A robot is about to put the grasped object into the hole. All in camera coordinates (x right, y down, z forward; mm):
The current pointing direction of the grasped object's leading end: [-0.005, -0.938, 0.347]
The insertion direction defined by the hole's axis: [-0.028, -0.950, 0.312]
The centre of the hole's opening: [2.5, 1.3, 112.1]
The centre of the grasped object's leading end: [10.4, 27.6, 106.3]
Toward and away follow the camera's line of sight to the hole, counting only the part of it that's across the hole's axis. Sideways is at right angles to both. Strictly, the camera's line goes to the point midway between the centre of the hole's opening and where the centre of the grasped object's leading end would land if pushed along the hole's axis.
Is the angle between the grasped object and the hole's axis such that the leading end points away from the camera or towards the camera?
away
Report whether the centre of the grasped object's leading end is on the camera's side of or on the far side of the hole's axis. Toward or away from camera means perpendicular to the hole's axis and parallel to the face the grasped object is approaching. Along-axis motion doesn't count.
far side
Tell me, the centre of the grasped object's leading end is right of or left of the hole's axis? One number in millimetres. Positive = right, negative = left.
6.9
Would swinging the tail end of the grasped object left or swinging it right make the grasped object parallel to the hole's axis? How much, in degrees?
right, 1.2 degrees
